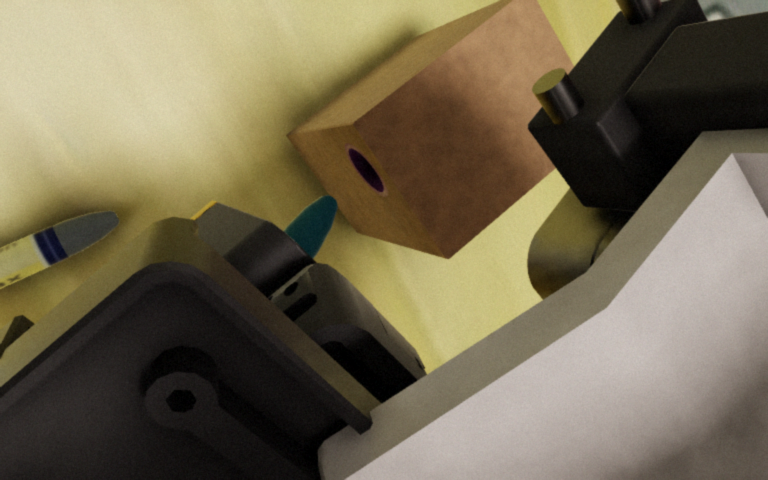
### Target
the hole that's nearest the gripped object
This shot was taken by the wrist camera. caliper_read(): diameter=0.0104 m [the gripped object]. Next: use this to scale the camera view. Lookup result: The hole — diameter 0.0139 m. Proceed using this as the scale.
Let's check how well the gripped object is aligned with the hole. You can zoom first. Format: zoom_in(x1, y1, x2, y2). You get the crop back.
zoom_in(290, 100, 450, 260)
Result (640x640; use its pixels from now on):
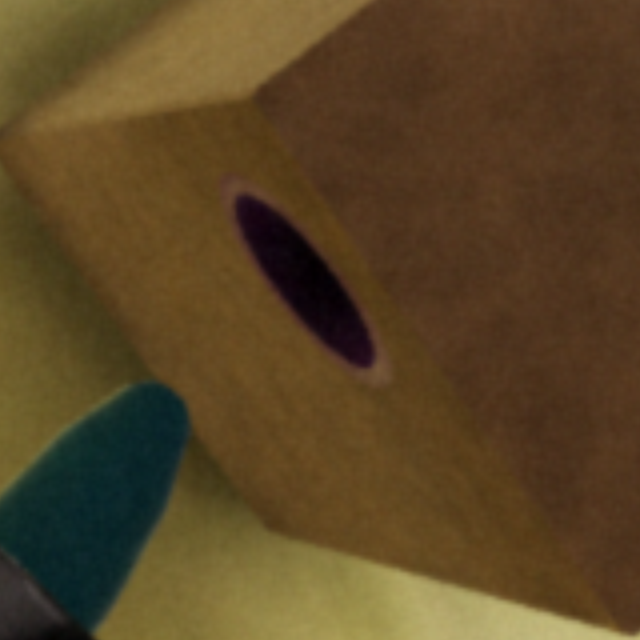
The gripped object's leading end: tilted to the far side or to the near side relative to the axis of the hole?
Far side
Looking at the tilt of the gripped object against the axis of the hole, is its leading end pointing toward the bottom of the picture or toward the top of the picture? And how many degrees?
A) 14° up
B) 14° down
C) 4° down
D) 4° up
A
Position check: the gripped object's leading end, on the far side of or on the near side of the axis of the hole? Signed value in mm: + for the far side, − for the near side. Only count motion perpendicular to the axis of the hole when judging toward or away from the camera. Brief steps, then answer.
Leading end at (166, 397), hole at (304, 281)
Gap along the axis ≈ 11.8 mm
Pushed straight in, it lands at (307, 286)
Its miss has a component of 0.3 px to the near side
Scale that way ≈ 3.96 px/mm
Offset = 0.3 / 3.96 = 0.1 mm
Answer: -0.1
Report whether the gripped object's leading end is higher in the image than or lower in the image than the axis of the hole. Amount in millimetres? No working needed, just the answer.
0.4 mm lower
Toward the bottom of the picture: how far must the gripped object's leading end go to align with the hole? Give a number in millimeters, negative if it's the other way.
-0.4
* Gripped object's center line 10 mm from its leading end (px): (78, 517)
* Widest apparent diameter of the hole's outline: 217 px
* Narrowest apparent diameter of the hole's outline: 55 px
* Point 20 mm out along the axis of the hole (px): (61, 472)
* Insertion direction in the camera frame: [0.75, -0.62, 0.21]
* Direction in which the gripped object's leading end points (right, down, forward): [0.52, -0.77, 0.38]
